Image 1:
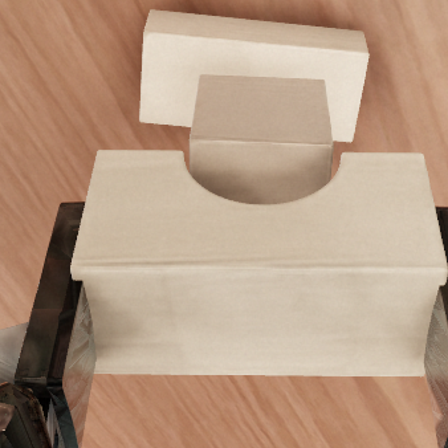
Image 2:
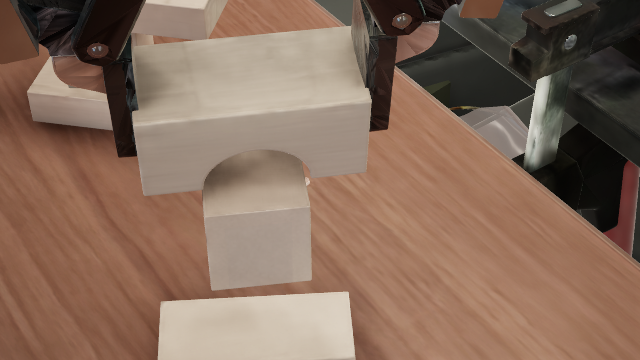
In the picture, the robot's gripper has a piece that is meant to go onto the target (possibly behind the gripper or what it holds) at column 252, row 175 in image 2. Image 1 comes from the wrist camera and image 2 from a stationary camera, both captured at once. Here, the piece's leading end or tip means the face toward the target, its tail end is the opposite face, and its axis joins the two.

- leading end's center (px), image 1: (259, 205)
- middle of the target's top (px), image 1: (258, 204)
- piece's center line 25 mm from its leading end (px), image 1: (259, 307)
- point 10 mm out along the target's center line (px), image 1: (258, 235)
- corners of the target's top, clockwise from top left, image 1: (187, 140), (335, 145), (324, 264), (187, 259)
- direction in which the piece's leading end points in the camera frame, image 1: [0.00, -0.60, 0.80]
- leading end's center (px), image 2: (250, 146)
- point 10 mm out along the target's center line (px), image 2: (250, 147)
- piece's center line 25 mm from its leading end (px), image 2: (247, 82)
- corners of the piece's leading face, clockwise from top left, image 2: (137, 119), (349, 98), (367, 173), (143, 197)
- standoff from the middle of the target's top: 6.7 mm
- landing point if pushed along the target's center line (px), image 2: (251, 164)
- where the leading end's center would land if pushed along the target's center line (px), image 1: (260, 185)

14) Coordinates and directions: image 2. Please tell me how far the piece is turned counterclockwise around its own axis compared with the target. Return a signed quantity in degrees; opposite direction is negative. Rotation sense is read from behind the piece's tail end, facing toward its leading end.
1

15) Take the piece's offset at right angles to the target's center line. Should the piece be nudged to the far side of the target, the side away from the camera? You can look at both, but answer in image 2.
No

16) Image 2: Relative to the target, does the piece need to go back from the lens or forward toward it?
Forward toward the lens, 4.8 mm.

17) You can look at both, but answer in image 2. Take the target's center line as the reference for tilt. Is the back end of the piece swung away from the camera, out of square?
No

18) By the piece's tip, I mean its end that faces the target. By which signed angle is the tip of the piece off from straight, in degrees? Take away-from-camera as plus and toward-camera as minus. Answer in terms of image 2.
+9°

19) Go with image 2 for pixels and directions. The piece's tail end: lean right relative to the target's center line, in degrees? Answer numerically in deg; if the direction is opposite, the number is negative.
1

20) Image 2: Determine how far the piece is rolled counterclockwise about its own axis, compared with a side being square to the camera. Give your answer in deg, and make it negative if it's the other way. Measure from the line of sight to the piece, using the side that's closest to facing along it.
5

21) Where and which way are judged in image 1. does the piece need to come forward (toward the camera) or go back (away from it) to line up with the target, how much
back, 4.8 mm

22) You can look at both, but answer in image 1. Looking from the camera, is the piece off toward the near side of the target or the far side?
Near side
